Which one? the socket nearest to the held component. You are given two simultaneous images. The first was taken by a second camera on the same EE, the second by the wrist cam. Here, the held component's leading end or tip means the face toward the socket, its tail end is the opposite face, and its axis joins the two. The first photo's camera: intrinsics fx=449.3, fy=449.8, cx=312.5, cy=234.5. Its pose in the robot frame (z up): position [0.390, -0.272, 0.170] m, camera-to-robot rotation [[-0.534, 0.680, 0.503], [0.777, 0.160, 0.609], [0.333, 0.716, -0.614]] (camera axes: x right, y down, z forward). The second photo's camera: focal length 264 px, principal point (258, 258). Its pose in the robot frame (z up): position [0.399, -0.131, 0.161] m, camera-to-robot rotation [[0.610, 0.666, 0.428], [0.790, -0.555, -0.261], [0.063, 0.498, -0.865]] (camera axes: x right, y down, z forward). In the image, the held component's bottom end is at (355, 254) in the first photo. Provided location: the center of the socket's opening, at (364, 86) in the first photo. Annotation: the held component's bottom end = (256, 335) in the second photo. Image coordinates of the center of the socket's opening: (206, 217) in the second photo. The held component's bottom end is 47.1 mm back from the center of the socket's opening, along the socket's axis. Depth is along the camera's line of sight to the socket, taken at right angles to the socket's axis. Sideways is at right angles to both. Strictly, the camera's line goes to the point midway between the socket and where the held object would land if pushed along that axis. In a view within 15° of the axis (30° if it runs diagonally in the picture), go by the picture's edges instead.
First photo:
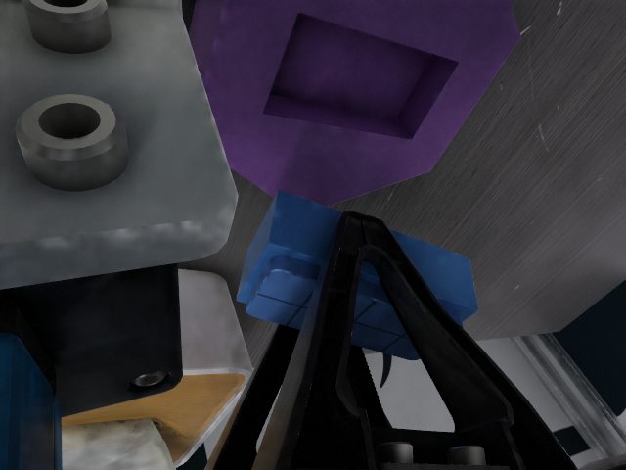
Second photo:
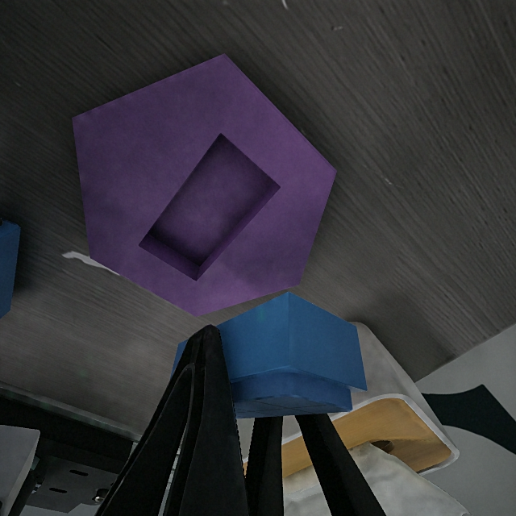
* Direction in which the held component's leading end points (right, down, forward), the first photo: [0.09, -0.76, 0.64]
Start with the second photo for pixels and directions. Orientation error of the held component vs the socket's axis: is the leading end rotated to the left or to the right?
Right
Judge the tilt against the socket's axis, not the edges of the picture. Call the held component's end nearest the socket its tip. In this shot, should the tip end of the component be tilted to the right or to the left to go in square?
It should be tilted to the left.
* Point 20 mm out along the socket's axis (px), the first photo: (389, 119)
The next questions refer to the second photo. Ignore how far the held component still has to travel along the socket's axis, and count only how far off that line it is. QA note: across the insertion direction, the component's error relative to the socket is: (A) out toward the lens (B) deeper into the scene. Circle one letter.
B
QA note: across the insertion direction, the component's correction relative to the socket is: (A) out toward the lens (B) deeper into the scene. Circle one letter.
A
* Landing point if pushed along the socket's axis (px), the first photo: (307, 163)
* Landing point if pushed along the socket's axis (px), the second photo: (251, 268)
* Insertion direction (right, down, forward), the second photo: [-0.06, -0.50, 0.87]
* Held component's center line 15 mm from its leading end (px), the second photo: (253, 379)
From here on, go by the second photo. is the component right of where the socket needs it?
yes
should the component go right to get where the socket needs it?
no
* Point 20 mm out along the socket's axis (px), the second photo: (201, 235)
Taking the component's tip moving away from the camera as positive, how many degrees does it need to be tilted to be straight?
24.1°
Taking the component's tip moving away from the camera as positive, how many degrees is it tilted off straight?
-24.1°
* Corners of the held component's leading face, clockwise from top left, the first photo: (279, 188), (470, 257), (414, 303), (246, 250)
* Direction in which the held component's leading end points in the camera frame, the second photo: [0.06, -0.80, 0.60]
